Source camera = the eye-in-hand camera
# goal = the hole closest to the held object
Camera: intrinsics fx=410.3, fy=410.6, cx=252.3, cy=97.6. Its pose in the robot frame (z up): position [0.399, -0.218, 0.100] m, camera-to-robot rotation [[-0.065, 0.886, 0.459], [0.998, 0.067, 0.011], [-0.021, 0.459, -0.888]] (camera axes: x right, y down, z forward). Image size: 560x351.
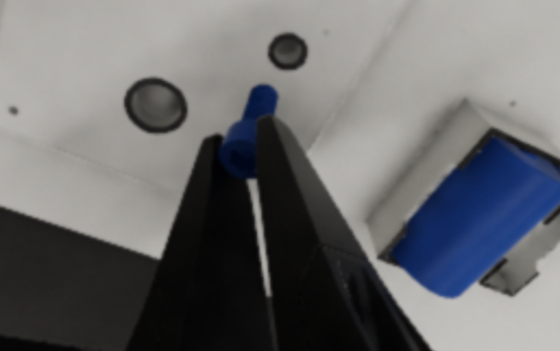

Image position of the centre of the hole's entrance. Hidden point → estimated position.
(287, 52)
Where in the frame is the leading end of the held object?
(264, 94)
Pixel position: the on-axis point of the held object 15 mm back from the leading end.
(255, 125)
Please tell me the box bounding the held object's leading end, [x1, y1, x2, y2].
[250, 82, 278, 106]
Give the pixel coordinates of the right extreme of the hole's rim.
(301, 51)
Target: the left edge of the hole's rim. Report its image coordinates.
(274, 53)
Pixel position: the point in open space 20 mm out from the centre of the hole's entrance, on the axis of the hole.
(291, 78)
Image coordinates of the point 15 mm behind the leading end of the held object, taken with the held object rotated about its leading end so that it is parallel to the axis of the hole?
(264, 120)
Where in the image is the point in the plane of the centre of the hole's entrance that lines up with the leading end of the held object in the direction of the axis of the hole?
(264, 72)
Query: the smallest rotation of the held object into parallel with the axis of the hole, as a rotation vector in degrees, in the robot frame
[-9, -7, 0]
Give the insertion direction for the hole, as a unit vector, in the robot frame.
[0.00, 0.00, -1.00]
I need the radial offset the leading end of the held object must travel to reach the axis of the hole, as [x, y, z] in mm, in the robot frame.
[-7.5, 7.1, 0.0]
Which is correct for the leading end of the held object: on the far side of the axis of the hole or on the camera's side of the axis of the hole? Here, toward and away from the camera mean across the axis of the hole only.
far side
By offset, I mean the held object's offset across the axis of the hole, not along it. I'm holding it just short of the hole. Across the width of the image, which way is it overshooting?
To the left.
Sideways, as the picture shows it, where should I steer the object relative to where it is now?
Further right
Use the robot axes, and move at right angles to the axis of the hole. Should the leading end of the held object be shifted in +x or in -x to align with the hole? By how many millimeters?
7.5 mm -x
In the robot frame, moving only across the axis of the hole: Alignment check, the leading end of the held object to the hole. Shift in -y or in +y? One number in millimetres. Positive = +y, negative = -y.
7.1
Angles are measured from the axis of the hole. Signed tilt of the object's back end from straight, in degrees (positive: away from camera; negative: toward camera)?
+6°
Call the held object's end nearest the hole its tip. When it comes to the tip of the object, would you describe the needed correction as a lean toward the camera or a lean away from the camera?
Away
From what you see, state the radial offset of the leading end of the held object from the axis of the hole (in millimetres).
10.3
